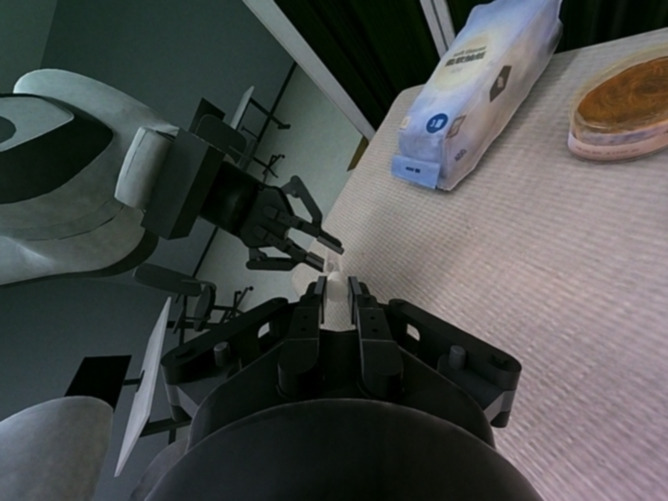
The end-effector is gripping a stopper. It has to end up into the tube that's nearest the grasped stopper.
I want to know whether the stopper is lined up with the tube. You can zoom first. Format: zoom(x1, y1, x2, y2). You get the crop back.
zoom(280, 220, 380, 320)
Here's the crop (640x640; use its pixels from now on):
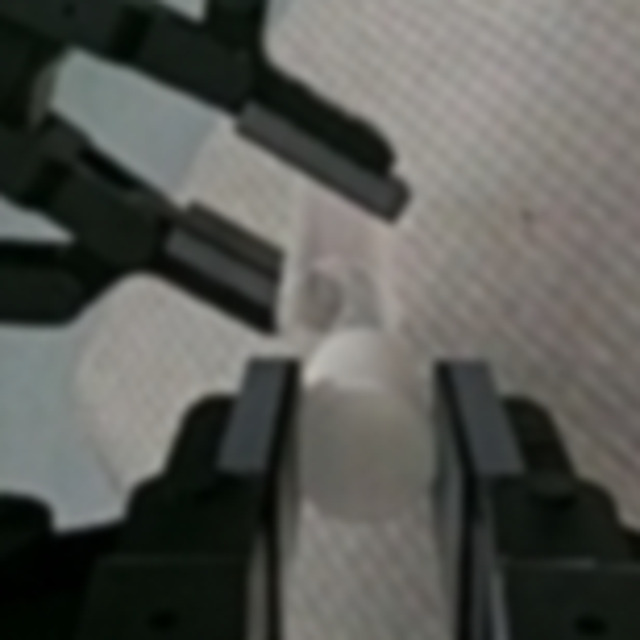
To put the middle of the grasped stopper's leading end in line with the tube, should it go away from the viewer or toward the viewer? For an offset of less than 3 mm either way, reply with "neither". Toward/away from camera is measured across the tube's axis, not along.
toward
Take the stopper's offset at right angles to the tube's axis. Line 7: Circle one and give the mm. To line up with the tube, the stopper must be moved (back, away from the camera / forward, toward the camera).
Forward, toward the camera, 4.5 mm
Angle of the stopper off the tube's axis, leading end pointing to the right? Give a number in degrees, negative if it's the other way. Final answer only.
1
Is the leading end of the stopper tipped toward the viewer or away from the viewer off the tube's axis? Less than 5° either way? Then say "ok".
ok
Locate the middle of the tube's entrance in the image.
[338, 317]
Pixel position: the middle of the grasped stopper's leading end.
[362, 378]
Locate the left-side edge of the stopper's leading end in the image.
[308, 380]
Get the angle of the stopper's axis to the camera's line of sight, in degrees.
19
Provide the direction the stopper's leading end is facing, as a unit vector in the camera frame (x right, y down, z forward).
[0.01, -0.18, 0.98]
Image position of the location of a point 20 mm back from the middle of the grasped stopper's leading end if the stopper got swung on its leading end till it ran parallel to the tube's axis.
[366, 429]
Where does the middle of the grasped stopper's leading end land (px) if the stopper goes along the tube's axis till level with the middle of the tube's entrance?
[360, 343]
